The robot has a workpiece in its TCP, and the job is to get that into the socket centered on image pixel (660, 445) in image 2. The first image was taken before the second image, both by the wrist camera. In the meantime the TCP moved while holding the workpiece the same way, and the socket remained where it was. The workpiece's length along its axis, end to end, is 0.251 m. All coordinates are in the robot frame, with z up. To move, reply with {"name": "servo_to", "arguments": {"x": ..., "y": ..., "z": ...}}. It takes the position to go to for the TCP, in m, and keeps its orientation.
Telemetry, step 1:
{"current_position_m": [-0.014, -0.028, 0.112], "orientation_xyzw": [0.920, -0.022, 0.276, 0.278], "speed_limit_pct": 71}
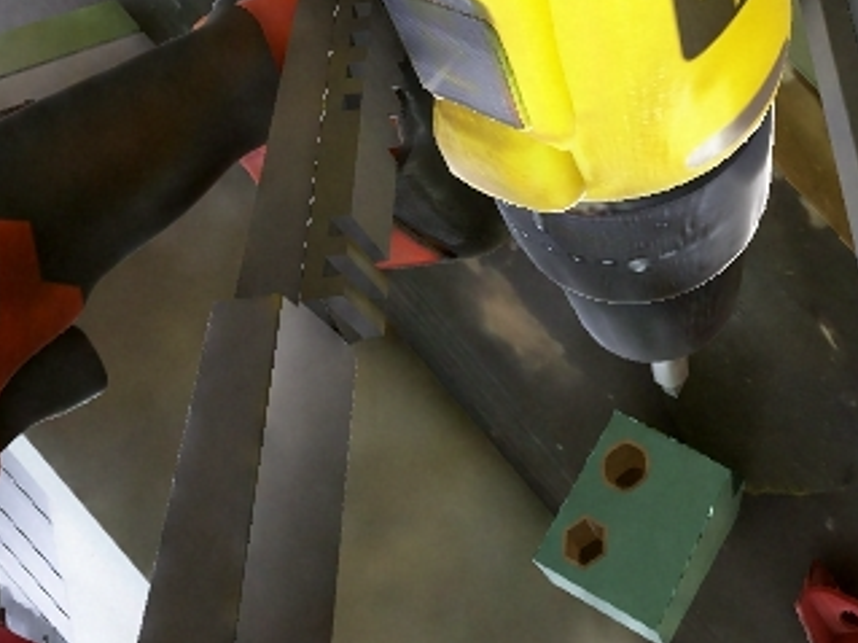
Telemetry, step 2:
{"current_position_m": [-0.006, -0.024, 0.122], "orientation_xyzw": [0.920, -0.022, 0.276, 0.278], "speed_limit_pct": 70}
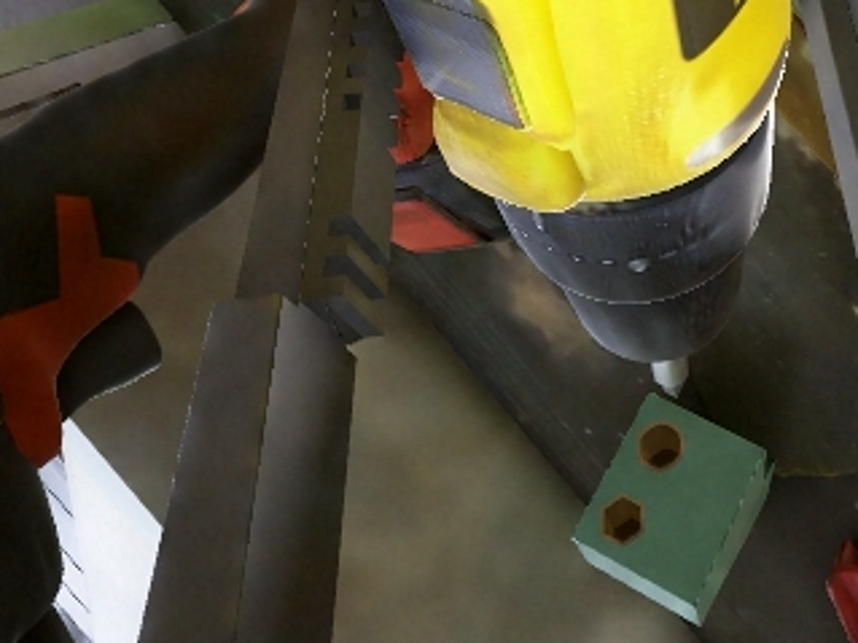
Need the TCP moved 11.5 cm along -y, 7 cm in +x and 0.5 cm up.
{"name": "servo_to", "arguments": {"x": 0.064, "y": -0.139, "z": 0.127}}
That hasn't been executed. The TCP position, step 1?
[-0.014, -0.028, 0.112]
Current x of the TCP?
-0.006 m
